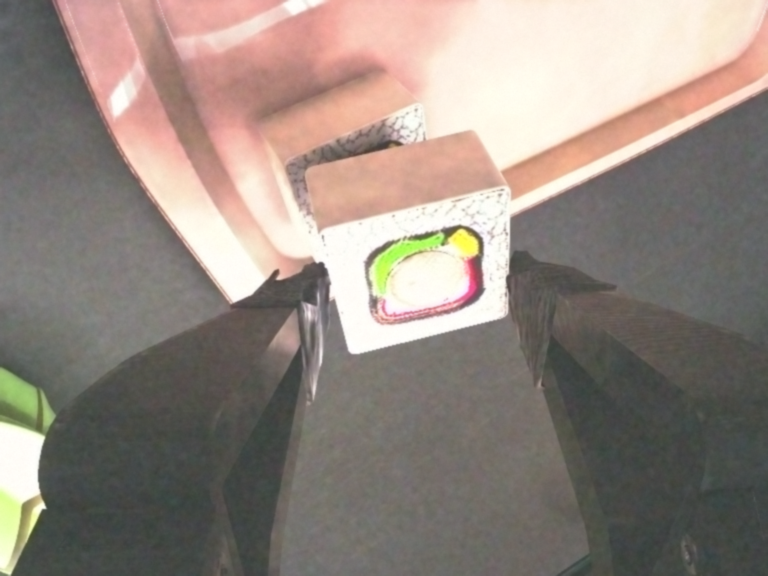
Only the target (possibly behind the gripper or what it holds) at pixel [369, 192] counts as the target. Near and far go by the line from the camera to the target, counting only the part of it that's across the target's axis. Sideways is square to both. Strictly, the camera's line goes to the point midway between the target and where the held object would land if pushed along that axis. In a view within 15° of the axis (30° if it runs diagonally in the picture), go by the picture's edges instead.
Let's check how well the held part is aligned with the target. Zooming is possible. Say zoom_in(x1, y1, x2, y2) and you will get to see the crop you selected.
zoom_in(140, 0, 520, 380)
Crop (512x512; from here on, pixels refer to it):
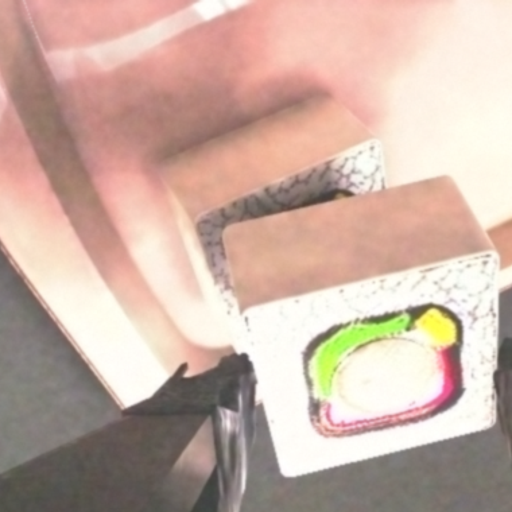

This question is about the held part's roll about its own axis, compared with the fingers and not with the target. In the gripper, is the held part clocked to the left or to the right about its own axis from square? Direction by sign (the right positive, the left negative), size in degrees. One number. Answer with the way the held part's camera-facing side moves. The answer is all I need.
-6.2

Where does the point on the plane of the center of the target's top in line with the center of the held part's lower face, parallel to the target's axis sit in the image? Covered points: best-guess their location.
[301, 232]

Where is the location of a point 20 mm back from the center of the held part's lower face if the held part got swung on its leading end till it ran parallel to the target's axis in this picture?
[408, 362]

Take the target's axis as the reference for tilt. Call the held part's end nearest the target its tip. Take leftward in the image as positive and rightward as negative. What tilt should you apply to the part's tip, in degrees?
12.0°

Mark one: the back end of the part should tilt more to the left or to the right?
right

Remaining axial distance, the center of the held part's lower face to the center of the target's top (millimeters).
19 mm

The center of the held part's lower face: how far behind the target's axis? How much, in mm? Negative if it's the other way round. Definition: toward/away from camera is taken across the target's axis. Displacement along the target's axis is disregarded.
-6

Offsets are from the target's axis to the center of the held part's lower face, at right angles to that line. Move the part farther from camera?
Yes

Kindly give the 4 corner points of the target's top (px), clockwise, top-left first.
[191, 219], [383, 135], [405, 292], [244, 368]

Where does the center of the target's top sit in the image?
[309, 259]

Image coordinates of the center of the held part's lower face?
[349, 290]

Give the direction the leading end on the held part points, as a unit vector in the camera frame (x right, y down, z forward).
[-0.21, -0.69, 0.69]

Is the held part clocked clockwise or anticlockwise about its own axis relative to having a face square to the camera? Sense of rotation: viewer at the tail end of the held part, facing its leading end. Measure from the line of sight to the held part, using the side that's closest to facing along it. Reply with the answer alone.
clockwise

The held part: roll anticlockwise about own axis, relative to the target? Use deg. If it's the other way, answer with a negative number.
-3.3

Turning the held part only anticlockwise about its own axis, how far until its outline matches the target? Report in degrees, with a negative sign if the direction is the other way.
3.3
